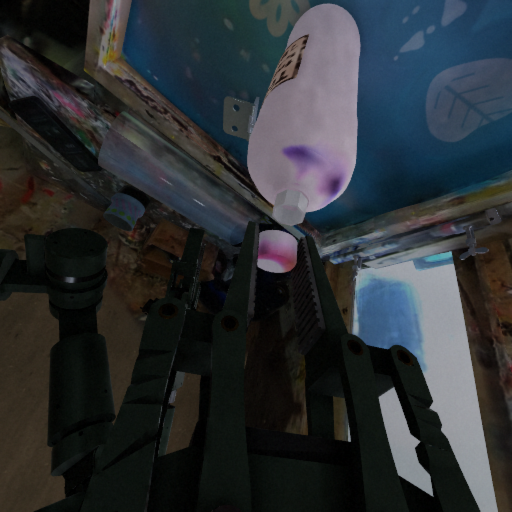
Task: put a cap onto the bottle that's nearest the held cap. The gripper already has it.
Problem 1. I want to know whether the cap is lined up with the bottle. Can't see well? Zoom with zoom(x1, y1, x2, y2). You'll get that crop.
zoom(220, 180, 340, 300)
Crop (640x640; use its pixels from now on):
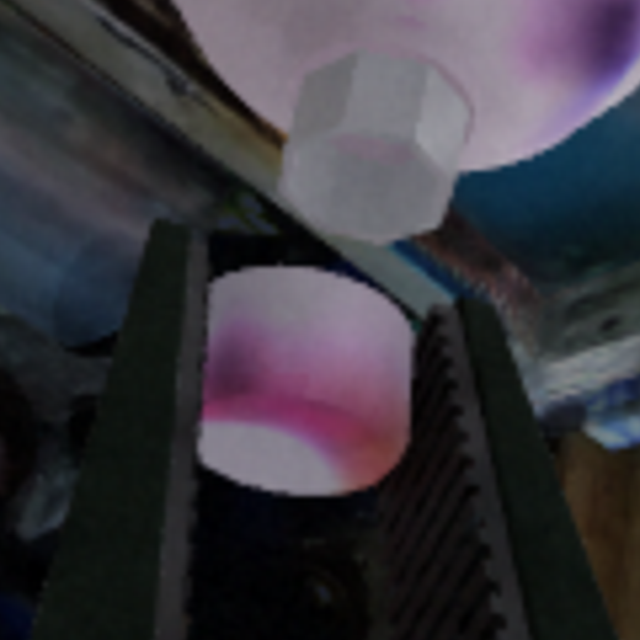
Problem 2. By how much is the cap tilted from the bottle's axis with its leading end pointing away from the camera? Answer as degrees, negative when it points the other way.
+1
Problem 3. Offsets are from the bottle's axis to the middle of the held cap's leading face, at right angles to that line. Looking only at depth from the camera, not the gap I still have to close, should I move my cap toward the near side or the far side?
Toward the near side.
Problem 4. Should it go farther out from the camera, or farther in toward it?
Farther in toward the camera, 5.7 mm.
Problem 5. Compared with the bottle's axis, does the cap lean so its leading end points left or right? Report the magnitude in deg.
6° left
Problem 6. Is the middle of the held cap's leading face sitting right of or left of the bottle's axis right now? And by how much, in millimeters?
3.4 mm left
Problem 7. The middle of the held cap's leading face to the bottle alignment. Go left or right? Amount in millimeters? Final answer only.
3.4 mm right
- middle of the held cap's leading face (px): (300, 333)
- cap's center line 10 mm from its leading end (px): (291, 404)
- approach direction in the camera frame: [0.24, -0.85, 0.46]
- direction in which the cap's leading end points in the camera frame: [0.14, -0.86, 0.49]
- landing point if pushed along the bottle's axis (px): (330, 209)
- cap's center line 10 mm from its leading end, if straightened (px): (283, 403)
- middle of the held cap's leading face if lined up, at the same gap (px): (334, 314)
